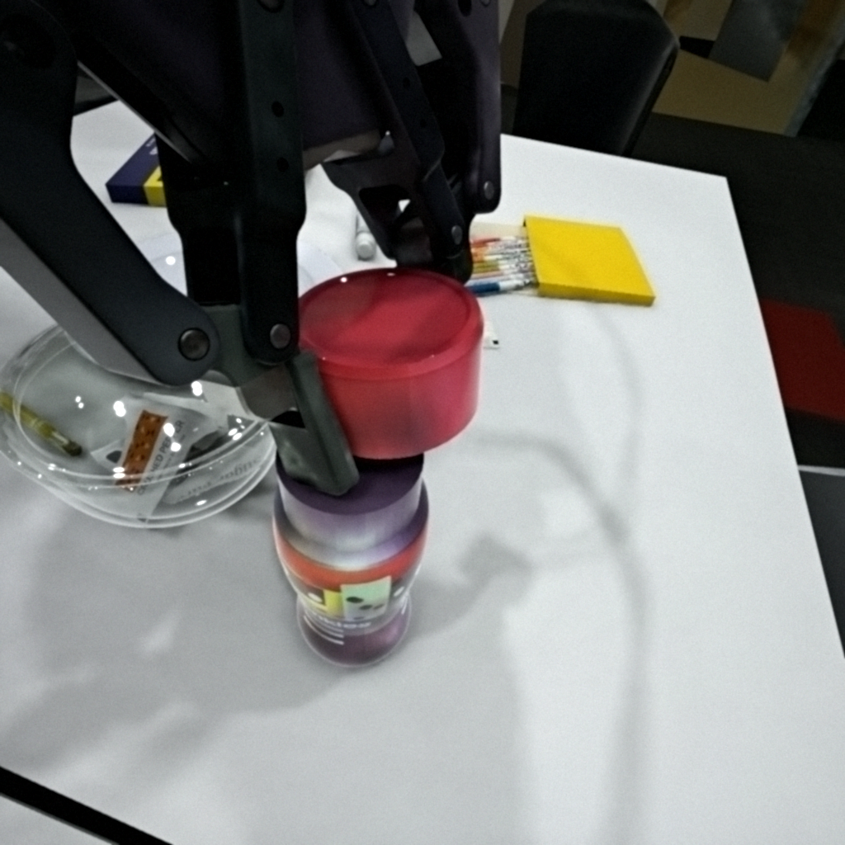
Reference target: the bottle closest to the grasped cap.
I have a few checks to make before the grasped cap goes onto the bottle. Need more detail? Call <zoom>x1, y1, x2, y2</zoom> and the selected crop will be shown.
<zoom>220, 240, 590, 610</zoom>
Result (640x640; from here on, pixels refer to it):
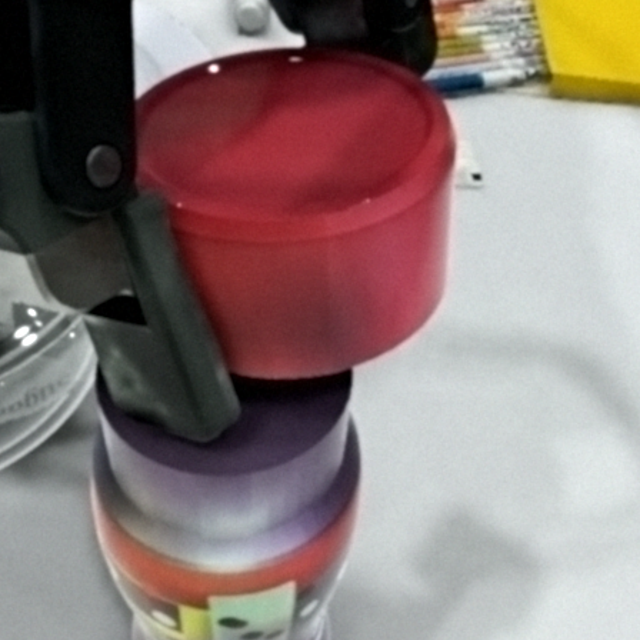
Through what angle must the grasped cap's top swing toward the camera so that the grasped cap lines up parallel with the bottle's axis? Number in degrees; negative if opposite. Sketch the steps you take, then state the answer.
Lower end at [294, 267]
20 mm back along its center line: [285, 162]
If it were straight, that would be at [299, 169]
The difference has a component of 8.2 px away from the camera
At about 4.09 px/mm, that's 8.2 / 4.09 = 2.0 mm
Its top leans asin(2.0 / 20) = 6° that way, so its lower end points toward the camera
Answer: 6
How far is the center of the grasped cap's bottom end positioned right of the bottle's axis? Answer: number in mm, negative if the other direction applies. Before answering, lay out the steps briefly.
Lower end at [294, 267], bottle at [225, 367]
Gap along the axis ≈ 11.3 mm
Pushed straight on, it lands at [292, 314]
Its miss has a component of 65.9 px right
Scale that way ≈ 5.97 px/mm
Offset = 65.9 / 5.97 = 11.0 mm
Answer: 11.0
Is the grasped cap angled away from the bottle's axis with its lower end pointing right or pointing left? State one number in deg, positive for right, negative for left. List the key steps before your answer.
Lower end at [294, 267]
20 mm back along its center line: [285, 162]
If it were straight, that would be at [299, 169]
The difference has a component of 13.8 px left
At about 6.71 px/mm, that's 13.8 / 6.71 = 2.1 mm
Its top leans asin(2.1 / 20) = 6° that way, so its lower end points right
Answer: 6
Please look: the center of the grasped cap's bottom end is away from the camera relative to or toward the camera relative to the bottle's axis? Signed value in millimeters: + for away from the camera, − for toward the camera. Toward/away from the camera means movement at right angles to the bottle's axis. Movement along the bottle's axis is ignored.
12.0
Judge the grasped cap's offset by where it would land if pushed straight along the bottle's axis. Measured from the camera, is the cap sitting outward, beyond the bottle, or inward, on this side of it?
Outward
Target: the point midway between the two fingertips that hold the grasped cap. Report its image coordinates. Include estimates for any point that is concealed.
[298, 325]
